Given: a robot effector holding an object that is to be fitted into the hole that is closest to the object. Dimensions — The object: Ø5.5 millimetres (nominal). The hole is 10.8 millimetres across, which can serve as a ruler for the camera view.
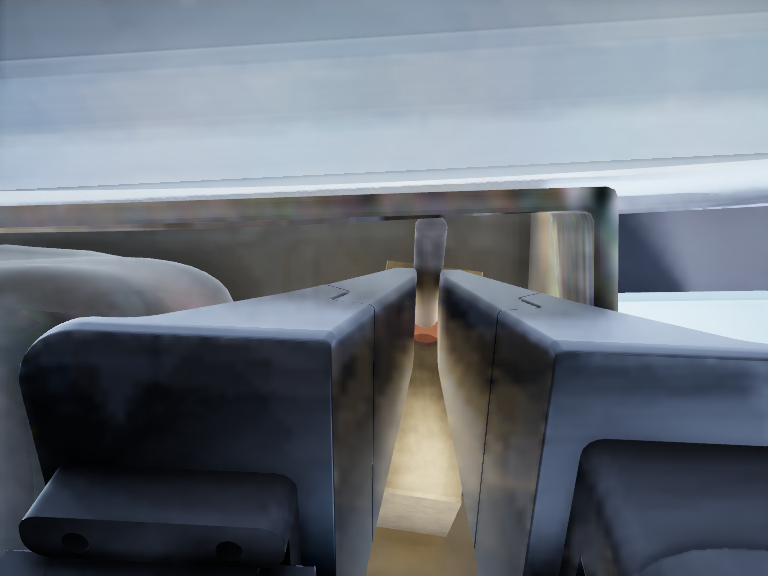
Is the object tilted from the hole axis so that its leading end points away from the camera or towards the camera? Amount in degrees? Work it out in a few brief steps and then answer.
If it were straight, the object would be seen about 26° from end-on
It's seen about 29° from end-on
Its rear end leans 29 - 26 = 3° away from the camera, so its leading end points towards the camera
Final answer: towards, 3°

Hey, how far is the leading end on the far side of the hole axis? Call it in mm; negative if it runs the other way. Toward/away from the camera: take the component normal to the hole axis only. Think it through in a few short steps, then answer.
Leading end at (424, 317), hole at (426, 319)
Gap along the axis ≈ 2.1 mm
Pushed straight in, it lands at (424, 321)
Its miss has a component of 2.5 px towards the camera
Scale that way ≈ 4.2 px/mm
Offset = 2.5 / 4.2 = 0.6 mm
Final answer: -0.6

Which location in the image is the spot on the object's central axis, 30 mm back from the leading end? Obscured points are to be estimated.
(430, 234)

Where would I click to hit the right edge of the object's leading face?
(438, 318)

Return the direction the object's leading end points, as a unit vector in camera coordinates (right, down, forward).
[0.02, 0.52, 0.85]

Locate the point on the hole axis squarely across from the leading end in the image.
(427, 315)
